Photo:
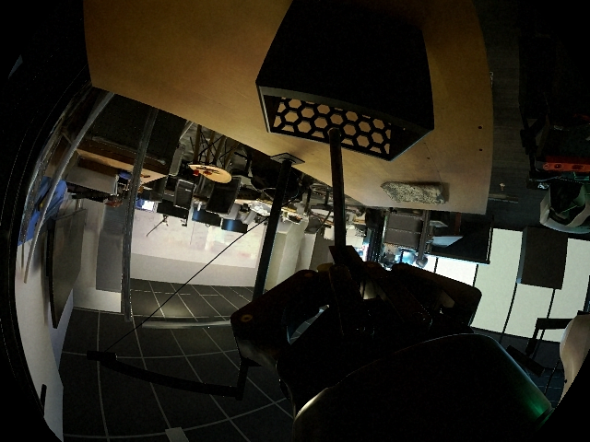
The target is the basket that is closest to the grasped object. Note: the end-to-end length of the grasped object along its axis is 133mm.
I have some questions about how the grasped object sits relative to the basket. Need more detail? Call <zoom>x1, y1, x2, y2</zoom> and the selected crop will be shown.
<zoom>210, 10, 500, 300</zoom>
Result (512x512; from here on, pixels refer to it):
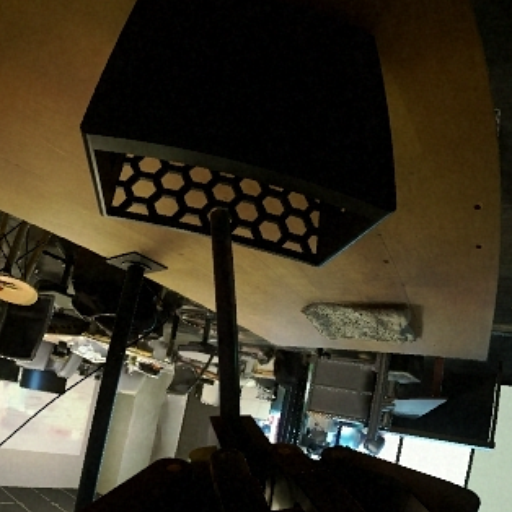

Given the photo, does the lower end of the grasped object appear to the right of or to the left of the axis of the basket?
left

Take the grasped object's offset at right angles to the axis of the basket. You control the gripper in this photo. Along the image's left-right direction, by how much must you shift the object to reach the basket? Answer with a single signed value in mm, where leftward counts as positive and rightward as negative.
-3.5 mm

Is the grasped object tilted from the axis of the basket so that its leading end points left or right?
left

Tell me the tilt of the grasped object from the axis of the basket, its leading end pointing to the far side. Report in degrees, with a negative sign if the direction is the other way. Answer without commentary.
-4

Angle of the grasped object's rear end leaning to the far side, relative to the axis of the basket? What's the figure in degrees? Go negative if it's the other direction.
4

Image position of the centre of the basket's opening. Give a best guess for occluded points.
(226, 211)

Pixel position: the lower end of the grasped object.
(219, 211)

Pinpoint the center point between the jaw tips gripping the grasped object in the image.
(229, 434)

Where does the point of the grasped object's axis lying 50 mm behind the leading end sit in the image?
(226, 314)

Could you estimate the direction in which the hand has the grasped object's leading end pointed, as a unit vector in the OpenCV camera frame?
[-0.03, -1.00, 0.02]

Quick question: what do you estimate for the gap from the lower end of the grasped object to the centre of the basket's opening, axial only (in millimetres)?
2.4 mm

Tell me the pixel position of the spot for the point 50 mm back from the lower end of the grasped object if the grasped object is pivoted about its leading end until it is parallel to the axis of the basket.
(200, 310)

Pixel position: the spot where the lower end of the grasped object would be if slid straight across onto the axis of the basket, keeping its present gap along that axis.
(226, 215)

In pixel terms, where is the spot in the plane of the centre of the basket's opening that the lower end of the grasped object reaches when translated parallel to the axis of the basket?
(220, 207)

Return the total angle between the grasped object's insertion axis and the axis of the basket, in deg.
14°
